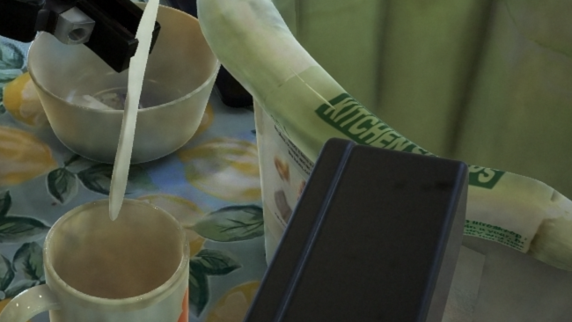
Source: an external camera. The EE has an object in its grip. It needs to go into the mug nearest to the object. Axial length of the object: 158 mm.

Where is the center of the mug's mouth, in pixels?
x=116, y=248
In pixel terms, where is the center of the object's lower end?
x=113, y=219
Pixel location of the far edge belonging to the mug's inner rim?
x=114, y=202
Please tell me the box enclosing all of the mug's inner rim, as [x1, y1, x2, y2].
[49, 202, 183, 298]
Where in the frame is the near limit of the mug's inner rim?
x=118, y=298
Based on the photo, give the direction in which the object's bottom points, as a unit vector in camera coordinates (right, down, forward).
[-0.14, 0.79, 0.59]
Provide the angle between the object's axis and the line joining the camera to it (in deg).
46
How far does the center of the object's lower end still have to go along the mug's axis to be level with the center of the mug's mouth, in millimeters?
10 mm
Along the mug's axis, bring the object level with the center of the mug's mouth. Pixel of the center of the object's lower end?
x=113, y=232
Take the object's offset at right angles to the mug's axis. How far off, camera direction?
13 mm too far from the camera.
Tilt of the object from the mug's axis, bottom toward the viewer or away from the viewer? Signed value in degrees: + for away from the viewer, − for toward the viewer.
1
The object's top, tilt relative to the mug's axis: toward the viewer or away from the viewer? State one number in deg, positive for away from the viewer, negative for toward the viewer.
-1
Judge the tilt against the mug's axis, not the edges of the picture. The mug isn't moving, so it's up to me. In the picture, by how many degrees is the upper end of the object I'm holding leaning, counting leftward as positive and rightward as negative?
-9°
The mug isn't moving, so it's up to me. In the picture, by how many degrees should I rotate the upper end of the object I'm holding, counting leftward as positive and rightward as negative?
9°
